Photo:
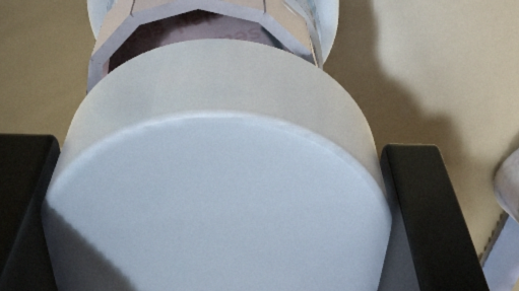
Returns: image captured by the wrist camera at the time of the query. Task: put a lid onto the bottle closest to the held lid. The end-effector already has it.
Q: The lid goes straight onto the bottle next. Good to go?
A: Not yet. Move the lid 3.0 mm left and 1.6 mm towards the camera. Then slide it straight on.
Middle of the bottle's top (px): (207, 110)
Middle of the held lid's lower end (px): (225, 176)
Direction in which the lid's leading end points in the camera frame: [-0.08, -0.63, 0.77]
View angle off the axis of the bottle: 33 degrees
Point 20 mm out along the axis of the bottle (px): (203, 190)
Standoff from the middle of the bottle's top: 14.9 mm
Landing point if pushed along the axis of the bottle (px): (225, 119)
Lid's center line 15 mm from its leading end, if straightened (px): (224, 250)
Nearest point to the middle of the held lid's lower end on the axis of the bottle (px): (204, 167)
